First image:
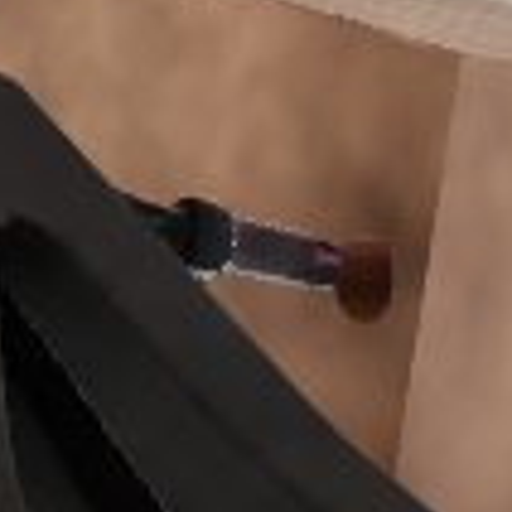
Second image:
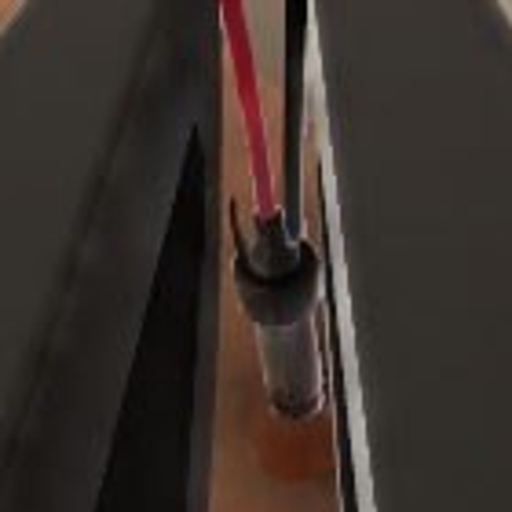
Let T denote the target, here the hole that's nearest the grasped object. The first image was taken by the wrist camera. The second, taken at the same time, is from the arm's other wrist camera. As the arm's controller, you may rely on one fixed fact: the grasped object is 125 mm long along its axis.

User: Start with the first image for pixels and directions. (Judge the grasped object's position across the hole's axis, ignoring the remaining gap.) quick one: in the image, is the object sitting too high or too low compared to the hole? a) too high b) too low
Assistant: a
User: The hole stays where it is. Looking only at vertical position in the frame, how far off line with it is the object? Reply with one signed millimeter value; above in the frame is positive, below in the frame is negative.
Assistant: +1 mm
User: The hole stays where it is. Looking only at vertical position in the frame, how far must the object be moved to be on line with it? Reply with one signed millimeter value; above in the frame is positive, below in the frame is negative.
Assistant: -1 mm
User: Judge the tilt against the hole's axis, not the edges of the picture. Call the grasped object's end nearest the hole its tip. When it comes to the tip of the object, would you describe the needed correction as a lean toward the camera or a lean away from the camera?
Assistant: Away
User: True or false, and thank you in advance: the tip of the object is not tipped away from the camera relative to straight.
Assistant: True
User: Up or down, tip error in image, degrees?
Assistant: Down 10°
